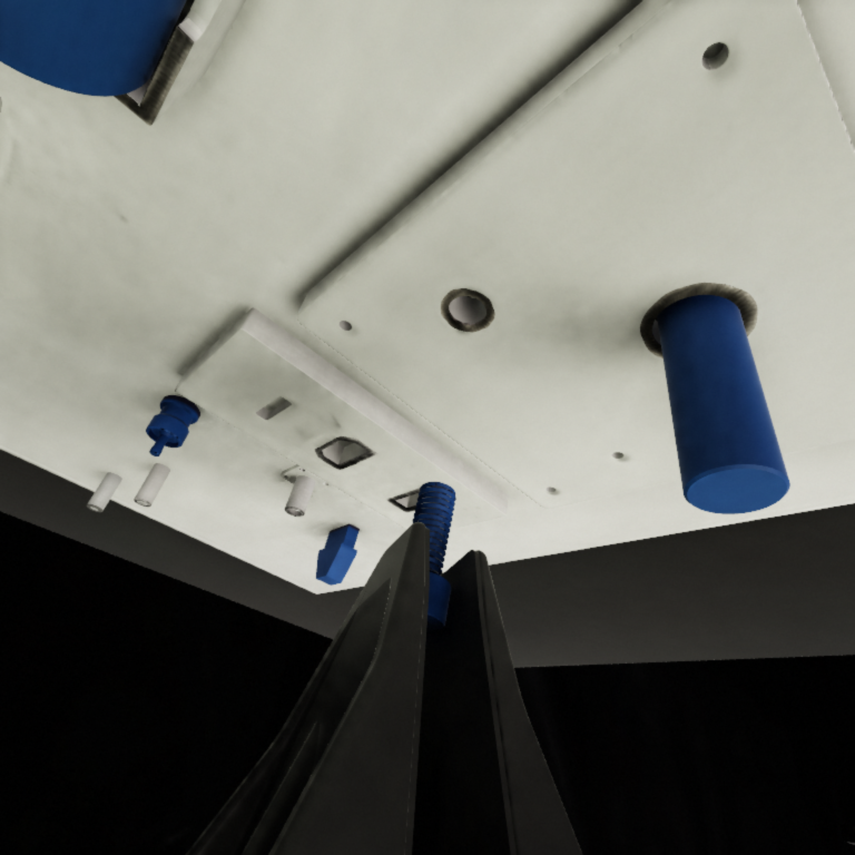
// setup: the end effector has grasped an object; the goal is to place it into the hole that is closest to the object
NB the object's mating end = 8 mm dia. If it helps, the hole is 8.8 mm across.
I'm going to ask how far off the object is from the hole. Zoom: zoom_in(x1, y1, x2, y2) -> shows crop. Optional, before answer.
zoom_in(270, 200, 660, 590)
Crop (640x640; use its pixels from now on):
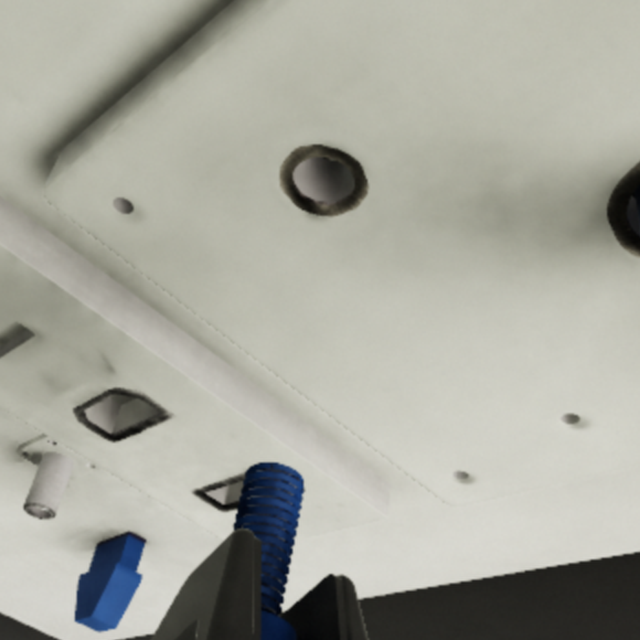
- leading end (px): [275, 478]
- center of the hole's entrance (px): [323, 182]
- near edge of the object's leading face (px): [279, 463]
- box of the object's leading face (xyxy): [245, 462, 305, 493]
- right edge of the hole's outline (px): [354, 188]
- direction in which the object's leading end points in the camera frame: [0.19, -0.79, 0.58]
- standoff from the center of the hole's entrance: 38.7 mm
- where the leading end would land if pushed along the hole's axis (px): [320, 265]
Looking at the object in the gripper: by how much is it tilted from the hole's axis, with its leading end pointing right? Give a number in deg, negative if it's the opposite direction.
0
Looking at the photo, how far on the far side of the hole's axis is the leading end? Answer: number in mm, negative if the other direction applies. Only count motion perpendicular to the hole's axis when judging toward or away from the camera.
17.0
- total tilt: 1°
